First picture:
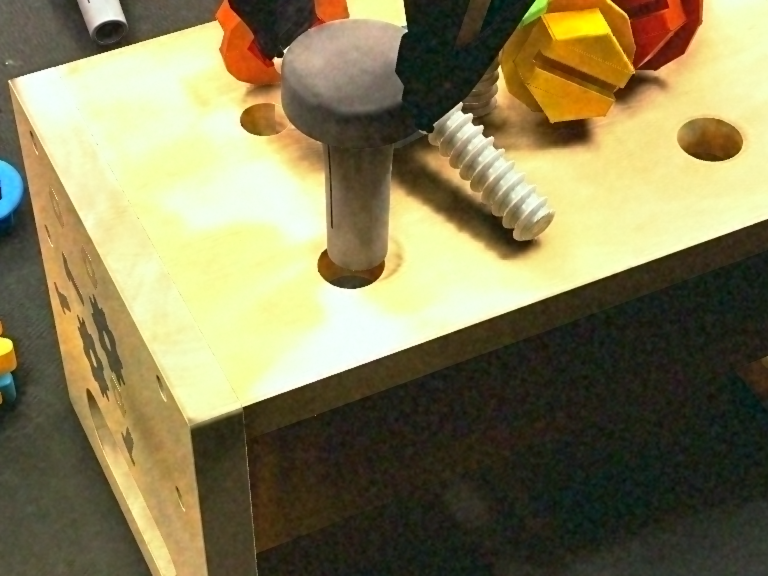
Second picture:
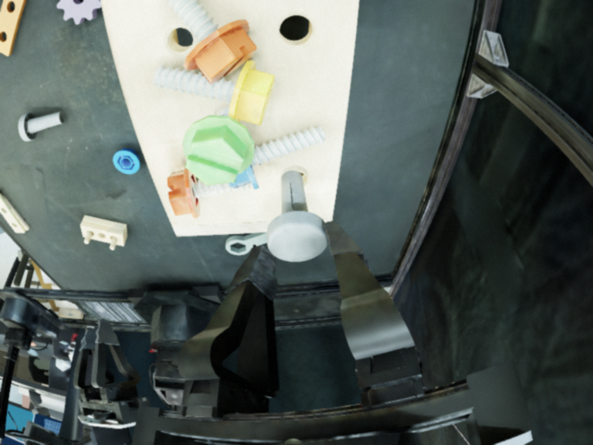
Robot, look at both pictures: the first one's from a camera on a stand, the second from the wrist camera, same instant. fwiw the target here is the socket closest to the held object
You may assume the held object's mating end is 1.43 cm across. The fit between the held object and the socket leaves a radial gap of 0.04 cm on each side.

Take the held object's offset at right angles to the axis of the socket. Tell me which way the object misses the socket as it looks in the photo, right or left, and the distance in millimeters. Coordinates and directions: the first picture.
Right, 1.5 millimeters

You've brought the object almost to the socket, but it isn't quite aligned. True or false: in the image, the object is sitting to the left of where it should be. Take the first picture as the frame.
False

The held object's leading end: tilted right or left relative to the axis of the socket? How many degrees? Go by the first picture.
0.5° left

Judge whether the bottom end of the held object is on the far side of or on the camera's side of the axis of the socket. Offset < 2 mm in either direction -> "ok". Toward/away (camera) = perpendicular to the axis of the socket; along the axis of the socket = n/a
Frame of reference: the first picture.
Far side

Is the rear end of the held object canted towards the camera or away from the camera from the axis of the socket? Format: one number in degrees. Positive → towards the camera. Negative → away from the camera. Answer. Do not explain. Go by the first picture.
-0.8
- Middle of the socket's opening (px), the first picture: (351, 264)
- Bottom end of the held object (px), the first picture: (357, 249)
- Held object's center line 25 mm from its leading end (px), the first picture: (357, 169)
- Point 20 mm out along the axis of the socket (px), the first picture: (350, 201)
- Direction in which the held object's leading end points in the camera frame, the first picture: [-0.01, 0.70, 0.72]
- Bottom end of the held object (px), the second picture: (291, 178)
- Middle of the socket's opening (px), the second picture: (296, 181)
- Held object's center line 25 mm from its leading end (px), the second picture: (294, 205)
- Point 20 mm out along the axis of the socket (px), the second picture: (298, 202)
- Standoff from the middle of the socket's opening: 0.7 mm
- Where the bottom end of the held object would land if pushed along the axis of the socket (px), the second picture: (291, 177)
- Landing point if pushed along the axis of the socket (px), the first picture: (357, 252)

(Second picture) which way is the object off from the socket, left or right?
left
